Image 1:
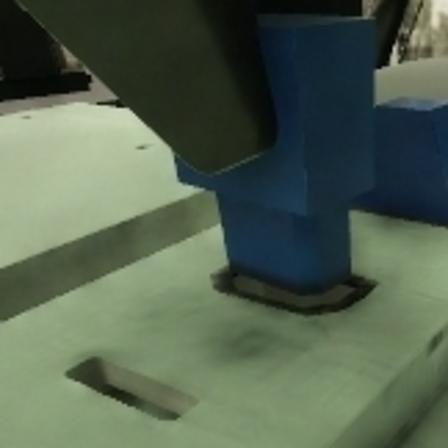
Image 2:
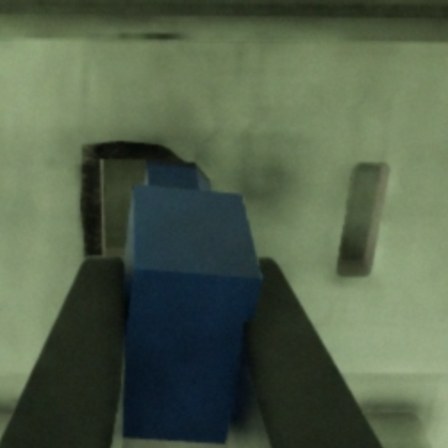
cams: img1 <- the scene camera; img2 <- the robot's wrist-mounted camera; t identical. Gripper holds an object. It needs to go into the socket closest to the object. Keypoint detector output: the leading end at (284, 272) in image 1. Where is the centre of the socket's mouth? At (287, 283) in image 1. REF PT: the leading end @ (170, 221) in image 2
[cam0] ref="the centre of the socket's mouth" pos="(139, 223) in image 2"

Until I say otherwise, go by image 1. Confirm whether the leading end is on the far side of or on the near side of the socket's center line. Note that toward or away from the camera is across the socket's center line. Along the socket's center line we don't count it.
Near side
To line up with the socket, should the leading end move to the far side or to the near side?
Far side
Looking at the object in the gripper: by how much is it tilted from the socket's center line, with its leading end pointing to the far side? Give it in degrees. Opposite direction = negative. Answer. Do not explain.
0.5
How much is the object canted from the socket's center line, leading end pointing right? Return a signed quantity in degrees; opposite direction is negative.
0.4
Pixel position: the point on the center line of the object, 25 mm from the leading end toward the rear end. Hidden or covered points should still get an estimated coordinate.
(258, 39)
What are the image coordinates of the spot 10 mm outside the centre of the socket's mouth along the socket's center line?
(280, 211)
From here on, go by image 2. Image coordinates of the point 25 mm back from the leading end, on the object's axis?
(182, 351)
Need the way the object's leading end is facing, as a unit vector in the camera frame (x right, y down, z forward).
[-0.03, -0.55, 0.84]
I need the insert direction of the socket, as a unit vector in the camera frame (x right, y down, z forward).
[-0.02, -0.55, 0.84]
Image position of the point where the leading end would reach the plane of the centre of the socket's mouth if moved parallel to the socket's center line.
(169, 206)
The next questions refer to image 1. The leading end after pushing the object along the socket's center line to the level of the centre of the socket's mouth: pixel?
(286, 298)
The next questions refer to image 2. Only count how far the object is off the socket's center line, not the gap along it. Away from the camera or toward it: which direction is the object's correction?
Away from the camera.
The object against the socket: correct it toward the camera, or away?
away
